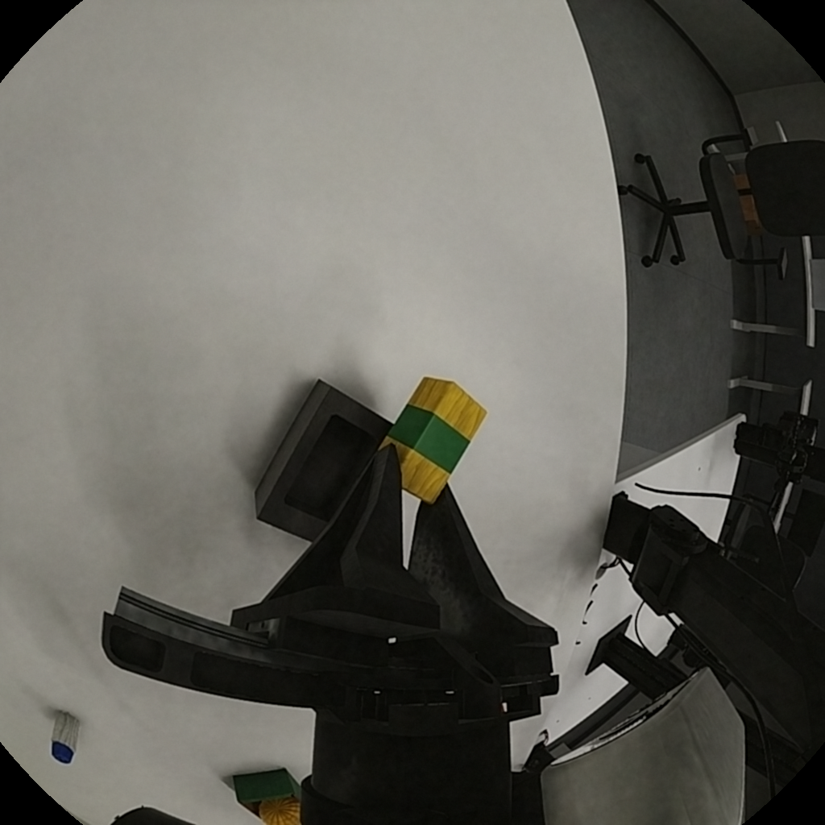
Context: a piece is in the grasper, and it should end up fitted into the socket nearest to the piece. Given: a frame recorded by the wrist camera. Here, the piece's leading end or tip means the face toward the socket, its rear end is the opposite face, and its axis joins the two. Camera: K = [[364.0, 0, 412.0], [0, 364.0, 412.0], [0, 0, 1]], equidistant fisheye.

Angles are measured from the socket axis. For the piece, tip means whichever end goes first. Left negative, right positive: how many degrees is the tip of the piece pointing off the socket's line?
-5°
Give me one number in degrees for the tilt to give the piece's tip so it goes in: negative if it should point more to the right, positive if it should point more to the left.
-5°
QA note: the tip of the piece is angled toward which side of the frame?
Left
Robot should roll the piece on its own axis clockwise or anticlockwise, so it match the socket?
anticlockwise
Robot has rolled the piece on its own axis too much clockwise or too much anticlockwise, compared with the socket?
clockwise
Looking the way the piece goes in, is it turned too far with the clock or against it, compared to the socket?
With it
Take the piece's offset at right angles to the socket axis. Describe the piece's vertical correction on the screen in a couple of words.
Move it down
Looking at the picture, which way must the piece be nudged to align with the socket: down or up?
Down
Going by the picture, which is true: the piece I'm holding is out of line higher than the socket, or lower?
higher
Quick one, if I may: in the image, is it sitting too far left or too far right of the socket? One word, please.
right
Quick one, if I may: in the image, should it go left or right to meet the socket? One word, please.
left
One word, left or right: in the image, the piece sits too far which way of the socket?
right
